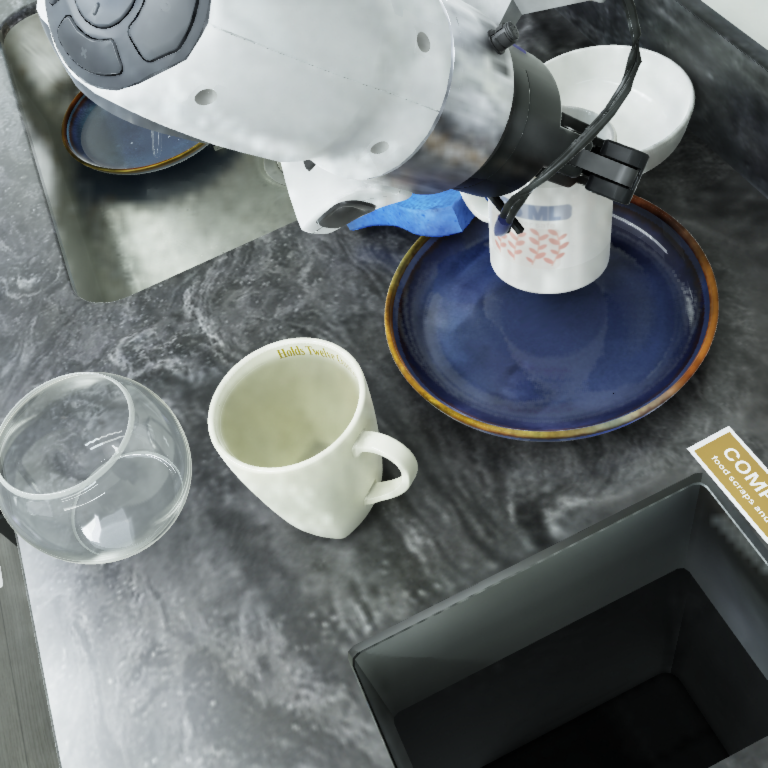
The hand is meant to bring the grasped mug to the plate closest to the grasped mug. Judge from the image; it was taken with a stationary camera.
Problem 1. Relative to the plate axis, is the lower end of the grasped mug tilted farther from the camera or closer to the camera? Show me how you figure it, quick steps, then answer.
If it were straight, the grasped mug would be seen about 42° from end-on
It's seen about 52° from end-on
Its tail end leans 52 - 42 = 10° farther from the camera, so its lower end points closer to the camera
So: closer
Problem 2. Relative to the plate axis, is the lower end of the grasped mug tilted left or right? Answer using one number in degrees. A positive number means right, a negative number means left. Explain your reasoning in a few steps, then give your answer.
Lower end at (549, 257)
50 mm back along its center line: (549, 197)
If it were straight, that would be at (545, 206)
The difference has a component of 4.6 px right
At about 1.55 px/mm, that's 4.6 / 1.55 = 3.0 mm
Its tail end leans asin(3.0 / 50) = 3° that way, so its lower end points left
So: -3
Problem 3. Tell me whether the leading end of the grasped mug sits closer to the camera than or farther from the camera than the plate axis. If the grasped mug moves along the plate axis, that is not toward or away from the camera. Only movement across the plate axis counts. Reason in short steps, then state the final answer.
Lower end at (549, 257), plate at (545, 298)
Gap along the axis ≈ 12.2 mm
Pushed straight in, it lands at (549, 269)
Its miss has a component of 28.5 px farther from the camera
Scale that way ≈ 1.08 px/mm
Offset = 28.5 / 1.08 = 26.4 mm
So: farther
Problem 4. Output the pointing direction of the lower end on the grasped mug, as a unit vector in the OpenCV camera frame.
[0.12, 0.70, 0.70]
